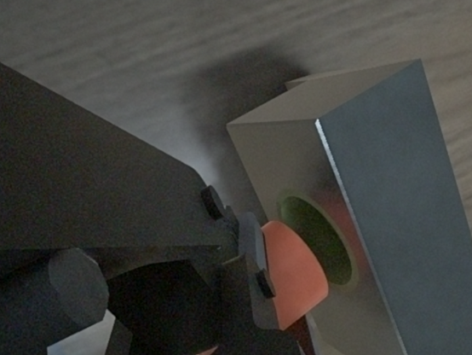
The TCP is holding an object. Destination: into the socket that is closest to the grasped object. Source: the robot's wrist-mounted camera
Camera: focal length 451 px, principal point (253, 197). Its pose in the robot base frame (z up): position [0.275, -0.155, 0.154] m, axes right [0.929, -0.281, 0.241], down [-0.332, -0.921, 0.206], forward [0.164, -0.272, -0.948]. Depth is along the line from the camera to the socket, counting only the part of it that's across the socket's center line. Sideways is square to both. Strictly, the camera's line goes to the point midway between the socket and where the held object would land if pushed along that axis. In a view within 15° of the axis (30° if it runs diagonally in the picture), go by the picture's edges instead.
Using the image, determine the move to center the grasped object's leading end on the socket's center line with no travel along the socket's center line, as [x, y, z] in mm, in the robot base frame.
[1.1, 5.8, 7.8]
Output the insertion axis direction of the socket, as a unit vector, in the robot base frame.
[0.96, 0.14, -0.24]
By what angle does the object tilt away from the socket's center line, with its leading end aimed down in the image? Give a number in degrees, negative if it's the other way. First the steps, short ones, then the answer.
Leading end at (297, 258)
10 mm back along its center line: (268, 280)
If it were straight, that would be at (268, 279)
The difference has a component of 0.6 px down in the image
At about 3.84 px/mm, that's 0.6 / 3.84 = 0.2 mm
Its back end leans asin(0.2 / 10) = 1° that way, so its leading end points up in the image
=> -1
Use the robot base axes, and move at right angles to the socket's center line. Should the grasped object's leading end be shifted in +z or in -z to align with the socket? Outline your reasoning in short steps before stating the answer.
Move down in the image ≈ -1.2 mm, along [0.24, -0.86, 0.45]
Move away from the camera ≈ -9.7 mm, along [-0.15, -0.49, -0.86]
z: -1.2 × 0.45 + -9.7 × -0.86 = 7.8 mm
=> +z
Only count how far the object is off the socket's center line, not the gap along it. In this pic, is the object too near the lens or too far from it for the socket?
Too far
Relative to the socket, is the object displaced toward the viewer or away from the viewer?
Away from the viewer
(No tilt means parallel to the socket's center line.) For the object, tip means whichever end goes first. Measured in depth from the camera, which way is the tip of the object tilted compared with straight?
Toward the camera
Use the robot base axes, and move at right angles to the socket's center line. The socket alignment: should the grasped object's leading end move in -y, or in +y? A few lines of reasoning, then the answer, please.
Move down in the image ≈ -1.2 mm, along [0.24, -0.86, 0.45]
Move away from the camera ≈ -9.7 mm, along [-0.15, -0.49, -0.86]
y: -1.2 × -0.86 + -9.7 × -0.49 = 5.8 mm
=> +y
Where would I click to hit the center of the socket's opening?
(314, 241)
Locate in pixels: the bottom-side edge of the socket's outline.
(345, 284)
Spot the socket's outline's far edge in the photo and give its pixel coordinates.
(298, 252)
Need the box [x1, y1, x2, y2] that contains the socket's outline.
[281, 196, 351, 284]
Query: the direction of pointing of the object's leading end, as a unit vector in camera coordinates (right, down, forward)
[0.79, -0.52, 0.32]
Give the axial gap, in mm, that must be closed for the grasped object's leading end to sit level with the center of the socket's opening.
2.9 mm
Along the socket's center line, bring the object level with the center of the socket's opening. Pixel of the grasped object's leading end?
(305, 253)
